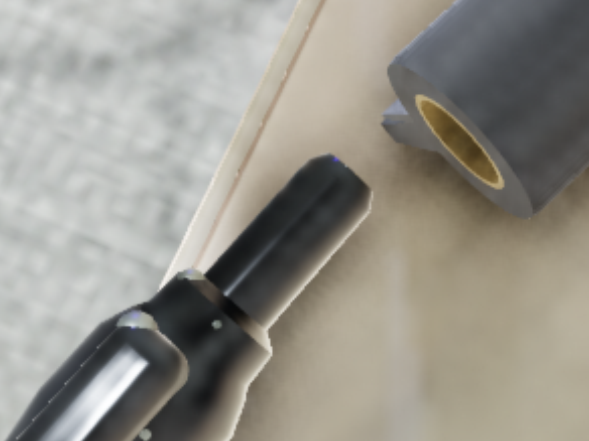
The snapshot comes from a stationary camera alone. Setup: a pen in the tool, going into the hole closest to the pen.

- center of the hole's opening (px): (459, 142)
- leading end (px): (352, 170)
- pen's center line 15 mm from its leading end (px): (216, 323)
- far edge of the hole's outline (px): (450, 149)
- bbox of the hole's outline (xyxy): [420, 100, 498, 183]
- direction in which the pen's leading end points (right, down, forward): [0.66, -0.75, 0.05]
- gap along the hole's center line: 0.007 m
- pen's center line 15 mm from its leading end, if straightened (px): (202, 308)

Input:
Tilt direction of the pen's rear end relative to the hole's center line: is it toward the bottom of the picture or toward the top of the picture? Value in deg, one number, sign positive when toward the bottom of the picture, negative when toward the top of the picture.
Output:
+5.7

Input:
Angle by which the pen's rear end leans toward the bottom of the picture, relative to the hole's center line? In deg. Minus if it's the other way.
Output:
+5.7

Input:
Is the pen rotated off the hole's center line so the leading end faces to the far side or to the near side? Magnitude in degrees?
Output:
near side, 6.0°

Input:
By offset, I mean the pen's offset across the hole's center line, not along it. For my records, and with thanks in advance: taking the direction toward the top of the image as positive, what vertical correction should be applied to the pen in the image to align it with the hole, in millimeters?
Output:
-4 mm

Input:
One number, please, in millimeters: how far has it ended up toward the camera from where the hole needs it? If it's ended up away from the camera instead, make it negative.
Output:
-2 mm

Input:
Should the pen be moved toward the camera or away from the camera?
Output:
toward the camera
